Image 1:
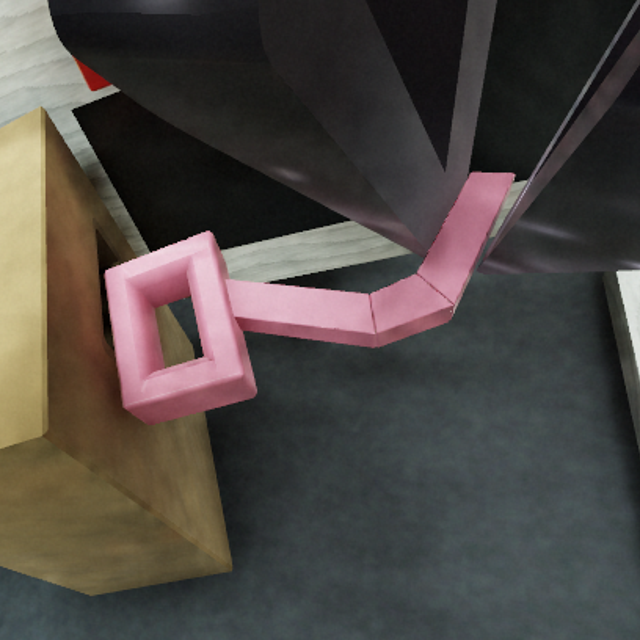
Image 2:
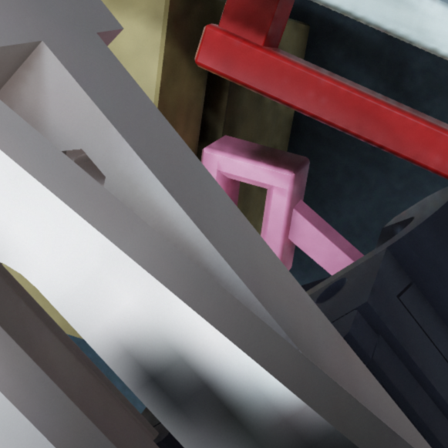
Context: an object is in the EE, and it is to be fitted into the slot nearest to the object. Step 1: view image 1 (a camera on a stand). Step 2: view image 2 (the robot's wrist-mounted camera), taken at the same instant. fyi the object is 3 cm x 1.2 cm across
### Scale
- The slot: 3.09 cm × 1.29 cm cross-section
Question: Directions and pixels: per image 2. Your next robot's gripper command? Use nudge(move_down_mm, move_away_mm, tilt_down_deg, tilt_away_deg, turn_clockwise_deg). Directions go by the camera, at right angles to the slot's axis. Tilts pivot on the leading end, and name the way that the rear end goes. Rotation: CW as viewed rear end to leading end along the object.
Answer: nudge(-14.5, -2.4, -1, -1, 9)
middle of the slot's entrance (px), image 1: (113,297)
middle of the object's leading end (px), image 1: (123,348)
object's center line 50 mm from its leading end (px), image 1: (404,256)
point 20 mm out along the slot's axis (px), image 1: (203,262)
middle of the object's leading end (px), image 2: (206,199)
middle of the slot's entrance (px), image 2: (210,136)
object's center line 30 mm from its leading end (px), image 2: (326,234)
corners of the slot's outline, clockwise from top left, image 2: (208,68), (231,68), (213,195), (189,205)
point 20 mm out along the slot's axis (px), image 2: (292,157)
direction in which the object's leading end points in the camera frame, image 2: [-0.95, -0.28, 0.14]
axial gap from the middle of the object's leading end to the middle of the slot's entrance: 1.7 mm
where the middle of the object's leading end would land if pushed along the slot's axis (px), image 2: (200,197)
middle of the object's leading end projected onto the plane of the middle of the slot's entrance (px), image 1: (116,350)
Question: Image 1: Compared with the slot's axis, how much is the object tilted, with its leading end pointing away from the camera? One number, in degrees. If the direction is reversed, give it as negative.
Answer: 0
